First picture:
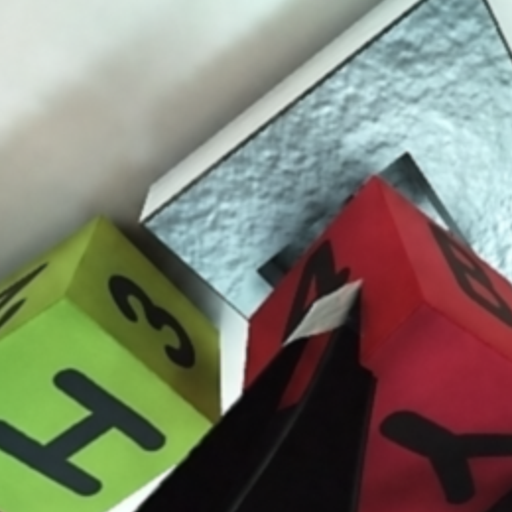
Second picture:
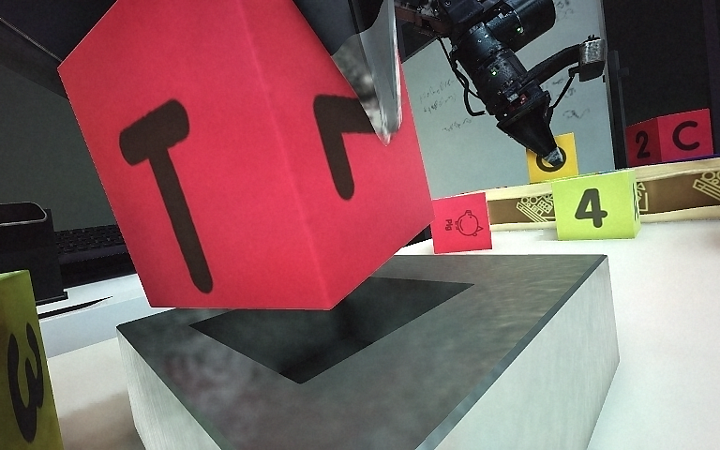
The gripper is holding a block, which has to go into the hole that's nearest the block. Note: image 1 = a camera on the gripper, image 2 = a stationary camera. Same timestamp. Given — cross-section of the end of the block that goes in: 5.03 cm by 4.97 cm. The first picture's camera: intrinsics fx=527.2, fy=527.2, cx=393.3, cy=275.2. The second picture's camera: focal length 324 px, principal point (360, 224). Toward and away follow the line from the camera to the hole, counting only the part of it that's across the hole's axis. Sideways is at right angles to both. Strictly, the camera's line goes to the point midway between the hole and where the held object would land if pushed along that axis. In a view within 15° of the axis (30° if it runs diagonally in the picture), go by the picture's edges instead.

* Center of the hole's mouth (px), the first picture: (384, 276)
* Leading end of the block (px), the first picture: (383, 298)
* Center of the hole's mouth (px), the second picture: (329, 304)
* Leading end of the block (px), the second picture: (306, 260)
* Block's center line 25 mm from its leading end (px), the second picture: (276, 157)
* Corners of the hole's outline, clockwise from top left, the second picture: (187, 325), (340, 274), (475, 283), (300, 384)
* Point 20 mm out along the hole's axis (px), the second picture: (316, 224)
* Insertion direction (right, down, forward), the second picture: [0.15, 0.99, 0.05]
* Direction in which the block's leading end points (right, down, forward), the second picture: [0.25, 0.96, 0.16]
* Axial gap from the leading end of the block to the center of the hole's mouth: 11.9 mm
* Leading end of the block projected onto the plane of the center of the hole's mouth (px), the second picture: (314, 308)
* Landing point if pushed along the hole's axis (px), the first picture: (371, 278)
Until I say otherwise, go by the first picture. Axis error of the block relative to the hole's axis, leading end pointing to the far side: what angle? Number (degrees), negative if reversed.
-2
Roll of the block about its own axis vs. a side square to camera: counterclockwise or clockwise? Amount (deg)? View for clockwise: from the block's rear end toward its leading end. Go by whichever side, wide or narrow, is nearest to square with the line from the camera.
35° counterclockwise
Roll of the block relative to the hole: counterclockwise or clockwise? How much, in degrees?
15° counterclockwise
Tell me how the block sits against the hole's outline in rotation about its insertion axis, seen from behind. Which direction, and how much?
Counterclockwise, 15 degrees
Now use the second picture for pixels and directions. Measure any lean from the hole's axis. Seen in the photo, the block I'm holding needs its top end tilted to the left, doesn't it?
No
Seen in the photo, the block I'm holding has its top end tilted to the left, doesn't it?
Yes
